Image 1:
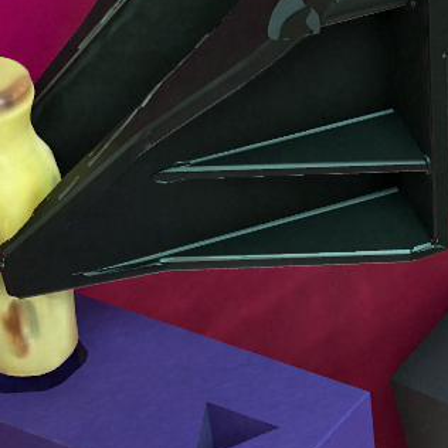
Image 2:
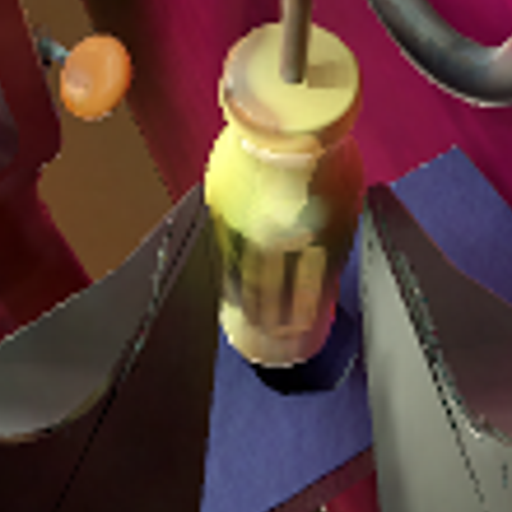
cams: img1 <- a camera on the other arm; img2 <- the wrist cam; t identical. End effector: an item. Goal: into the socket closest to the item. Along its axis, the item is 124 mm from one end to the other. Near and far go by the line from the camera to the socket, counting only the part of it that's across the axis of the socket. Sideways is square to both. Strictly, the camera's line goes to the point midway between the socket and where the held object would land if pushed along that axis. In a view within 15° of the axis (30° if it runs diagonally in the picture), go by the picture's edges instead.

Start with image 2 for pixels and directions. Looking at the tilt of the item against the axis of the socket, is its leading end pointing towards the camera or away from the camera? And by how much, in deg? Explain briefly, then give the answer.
If it were straight, the item would be seen about 26° from end-on
It's seen about 23° from end-on
Its rear end leans 26 - 23 = 3° towards the camera, so its leading end points away from the camera
=> away, 3°

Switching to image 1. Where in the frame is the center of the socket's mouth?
(33, 360)

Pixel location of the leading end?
(31, 348)

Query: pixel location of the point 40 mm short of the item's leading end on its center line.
(3, 195)

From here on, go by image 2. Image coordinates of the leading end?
(277, 319)

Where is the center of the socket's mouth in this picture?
(299, 338)

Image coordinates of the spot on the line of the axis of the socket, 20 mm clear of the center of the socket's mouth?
(323, 287)

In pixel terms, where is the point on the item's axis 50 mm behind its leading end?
(287, 155)

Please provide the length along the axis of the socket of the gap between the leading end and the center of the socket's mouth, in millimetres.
6.7 mm

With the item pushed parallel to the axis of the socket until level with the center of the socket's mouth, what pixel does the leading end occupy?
(270, 335)

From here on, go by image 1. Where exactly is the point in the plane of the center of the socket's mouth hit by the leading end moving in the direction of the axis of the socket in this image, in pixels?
(37, 374)

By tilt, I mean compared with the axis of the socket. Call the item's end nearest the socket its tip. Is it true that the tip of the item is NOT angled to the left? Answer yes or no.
no
